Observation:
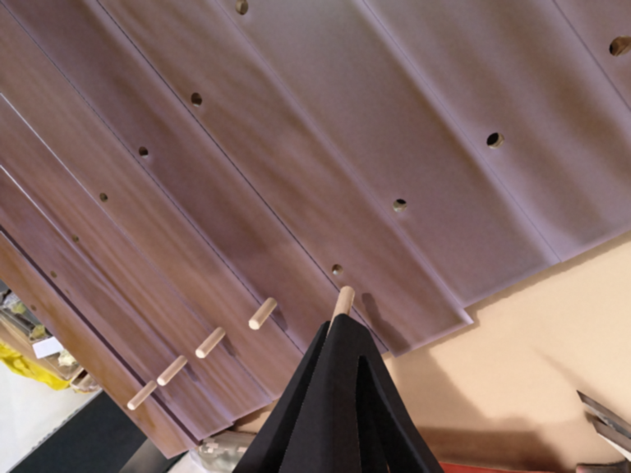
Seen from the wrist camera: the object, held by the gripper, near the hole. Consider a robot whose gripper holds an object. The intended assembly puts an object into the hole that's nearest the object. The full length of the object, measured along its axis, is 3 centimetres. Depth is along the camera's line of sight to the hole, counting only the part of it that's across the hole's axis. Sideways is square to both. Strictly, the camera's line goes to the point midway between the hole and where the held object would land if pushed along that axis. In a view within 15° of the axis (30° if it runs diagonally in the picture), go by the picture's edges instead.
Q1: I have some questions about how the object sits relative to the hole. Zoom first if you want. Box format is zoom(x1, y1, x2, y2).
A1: zoom(300, 240, 400, 340)
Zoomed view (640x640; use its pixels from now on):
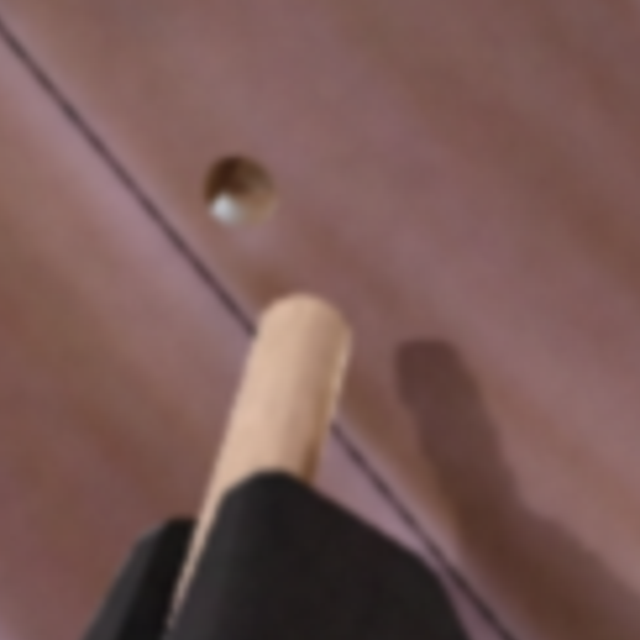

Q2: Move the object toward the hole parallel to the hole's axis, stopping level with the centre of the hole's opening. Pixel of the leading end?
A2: (359, 211)

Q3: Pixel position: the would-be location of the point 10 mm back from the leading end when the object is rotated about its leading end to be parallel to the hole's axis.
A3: (268, 409)

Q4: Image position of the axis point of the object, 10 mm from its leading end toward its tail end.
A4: (277, 432)

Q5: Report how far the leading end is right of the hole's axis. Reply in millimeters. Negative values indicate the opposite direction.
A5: 8

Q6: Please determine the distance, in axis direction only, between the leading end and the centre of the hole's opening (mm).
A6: 16 mm

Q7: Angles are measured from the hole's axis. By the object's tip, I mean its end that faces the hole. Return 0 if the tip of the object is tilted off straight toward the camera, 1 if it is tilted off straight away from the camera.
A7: 0

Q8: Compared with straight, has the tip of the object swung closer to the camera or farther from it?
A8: closer

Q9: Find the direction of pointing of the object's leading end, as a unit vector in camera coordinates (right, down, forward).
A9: [0.25, -0.49, 0.83]

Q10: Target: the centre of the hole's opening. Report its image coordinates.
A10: (240, 192)

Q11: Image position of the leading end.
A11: (307, 325)

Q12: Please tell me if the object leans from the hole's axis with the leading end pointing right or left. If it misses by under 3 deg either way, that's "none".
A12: Left

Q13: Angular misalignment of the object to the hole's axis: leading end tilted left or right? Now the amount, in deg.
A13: Left, 6 deg

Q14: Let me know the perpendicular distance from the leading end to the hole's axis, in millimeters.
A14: 8 mm
